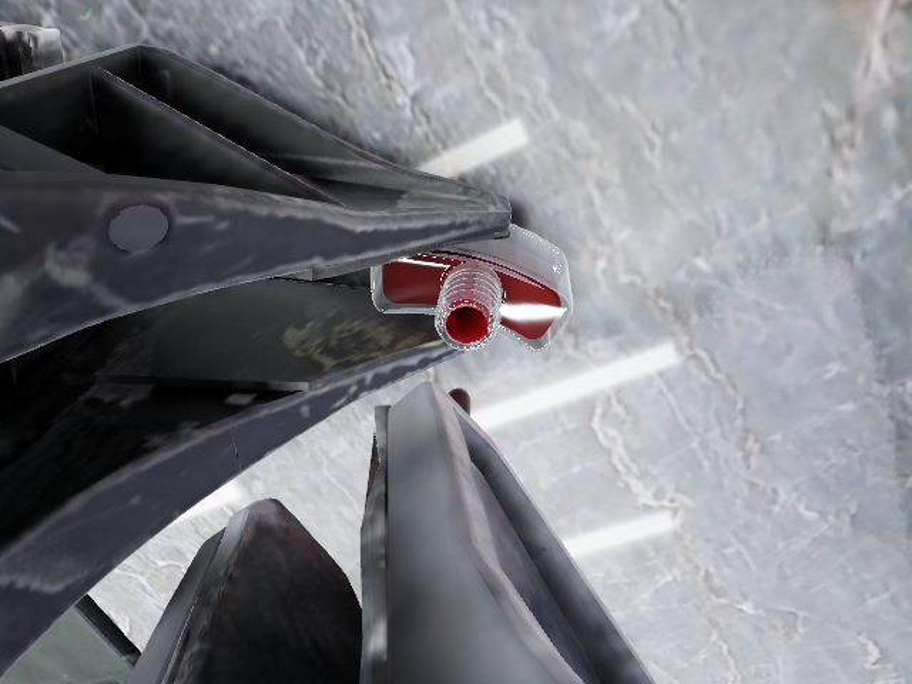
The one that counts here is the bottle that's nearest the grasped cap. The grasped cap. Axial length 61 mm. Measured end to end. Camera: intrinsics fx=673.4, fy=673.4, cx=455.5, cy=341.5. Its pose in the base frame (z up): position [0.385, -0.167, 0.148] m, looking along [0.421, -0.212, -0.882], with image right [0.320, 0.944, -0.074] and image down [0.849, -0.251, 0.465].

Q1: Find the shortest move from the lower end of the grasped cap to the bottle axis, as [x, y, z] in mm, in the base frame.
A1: [-1.8, 0.7, 0.0]

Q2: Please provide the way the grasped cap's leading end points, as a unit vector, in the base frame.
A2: [-0.02, -0.09, -1.00]

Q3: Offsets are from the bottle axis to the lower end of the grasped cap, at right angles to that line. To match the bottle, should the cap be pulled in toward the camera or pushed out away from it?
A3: Pulled in

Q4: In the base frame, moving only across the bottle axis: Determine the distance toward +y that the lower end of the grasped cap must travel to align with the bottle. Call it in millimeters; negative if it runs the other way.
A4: +1

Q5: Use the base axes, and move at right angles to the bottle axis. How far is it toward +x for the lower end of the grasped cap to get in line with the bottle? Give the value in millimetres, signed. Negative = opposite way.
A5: -2

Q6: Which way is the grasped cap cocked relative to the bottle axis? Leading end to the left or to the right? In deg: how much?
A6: Can't tell exactly from this view: somewhere between 16° left and 18° right. A closer look or another angle would help.

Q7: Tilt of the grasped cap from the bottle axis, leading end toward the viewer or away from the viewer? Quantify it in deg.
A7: Hard to tell from this view: somewhere between 27° toward and 7° away. I'd look again from closer, or from another side.

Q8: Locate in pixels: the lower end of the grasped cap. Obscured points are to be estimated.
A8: (458, 396)

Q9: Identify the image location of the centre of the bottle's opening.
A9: (466, 325)

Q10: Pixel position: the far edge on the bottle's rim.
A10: (464, 343)

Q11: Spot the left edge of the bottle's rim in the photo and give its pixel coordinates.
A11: (446, 322)

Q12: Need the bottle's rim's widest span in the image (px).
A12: 41

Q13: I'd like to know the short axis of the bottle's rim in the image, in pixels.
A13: 37

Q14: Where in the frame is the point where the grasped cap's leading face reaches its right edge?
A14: (470, 397)

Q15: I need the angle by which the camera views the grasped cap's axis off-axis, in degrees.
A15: 32

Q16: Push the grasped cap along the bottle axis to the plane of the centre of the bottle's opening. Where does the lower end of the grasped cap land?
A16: (466, 335)

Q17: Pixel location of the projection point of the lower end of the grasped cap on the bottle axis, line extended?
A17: (458, 385)
